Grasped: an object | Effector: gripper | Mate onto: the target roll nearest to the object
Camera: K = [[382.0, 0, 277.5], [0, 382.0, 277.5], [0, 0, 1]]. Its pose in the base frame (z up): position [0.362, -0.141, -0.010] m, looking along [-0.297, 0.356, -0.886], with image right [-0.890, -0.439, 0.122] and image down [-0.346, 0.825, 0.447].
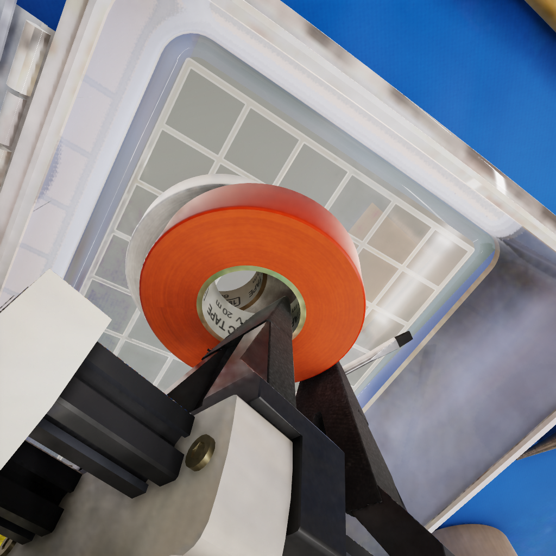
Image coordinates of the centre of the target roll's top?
(222, 277)
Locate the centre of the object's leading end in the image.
(257, 279)
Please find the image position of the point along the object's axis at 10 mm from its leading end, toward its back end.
(254, 296)
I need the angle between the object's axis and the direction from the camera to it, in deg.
35
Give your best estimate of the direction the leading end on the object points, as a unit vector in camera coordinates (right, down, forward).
[0.07, -0.56, 0.82]
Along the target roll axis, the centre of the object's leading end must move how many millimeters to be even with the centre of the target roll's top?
11.3 mm
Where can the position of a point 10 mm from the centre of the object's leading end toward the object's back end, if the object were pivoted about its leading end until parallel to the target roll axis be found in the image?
(259, 292)
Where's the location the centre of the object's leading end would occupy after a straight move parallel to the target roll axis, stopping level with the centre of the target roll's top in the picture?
(255, 266)
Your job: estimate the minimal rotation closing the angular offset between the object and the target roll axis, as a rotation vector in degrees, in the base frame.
[12, -7, 0]
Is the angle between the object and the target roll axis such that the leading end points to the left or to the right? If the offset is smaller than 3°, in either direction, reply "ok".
Right
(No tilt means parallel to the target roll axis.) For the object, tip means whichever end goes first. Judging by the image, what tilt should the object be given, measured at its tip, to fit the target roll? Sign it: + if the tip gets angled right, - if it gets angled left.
-11°
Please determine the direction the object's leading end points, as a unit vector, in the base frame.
[-0.11, -0.20, -0.97]
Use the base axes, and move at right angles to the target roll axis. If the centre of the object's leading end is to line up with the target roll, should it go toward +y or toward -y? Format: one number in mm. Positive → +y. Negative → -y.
9.2
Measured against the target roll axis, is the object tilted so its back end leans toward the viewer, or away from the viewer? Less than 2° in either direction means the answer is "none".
Away
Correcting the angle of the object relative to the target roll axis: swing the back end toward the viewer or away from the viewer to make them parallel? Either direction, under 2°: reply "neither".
Toward
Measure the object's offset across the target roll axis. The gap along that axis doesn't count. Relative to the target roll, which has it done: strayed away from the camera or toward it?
toward
